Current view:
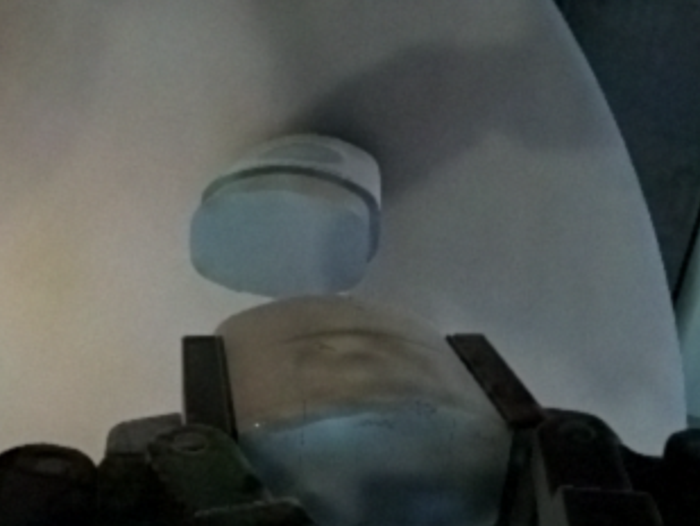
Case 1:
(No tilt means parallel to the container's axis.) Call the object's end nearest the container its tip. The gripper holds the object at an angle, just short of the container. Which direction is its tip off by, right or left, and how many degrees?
Left, 13 degrees

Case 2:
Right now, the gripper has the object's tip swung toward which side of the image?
Left

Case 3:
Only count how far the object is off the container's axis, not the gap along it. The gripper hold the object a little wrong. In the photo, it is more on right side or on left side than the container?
Right side

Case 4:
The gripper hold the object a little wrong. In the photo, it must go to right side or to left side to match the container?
Left side

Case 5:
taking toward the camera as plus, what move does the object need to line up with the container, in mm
+10.6 mm

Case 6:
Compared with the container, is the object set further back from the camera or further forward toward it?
Further back

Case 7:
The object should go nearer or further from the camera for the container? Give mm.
Nearer, 10.6 mm.
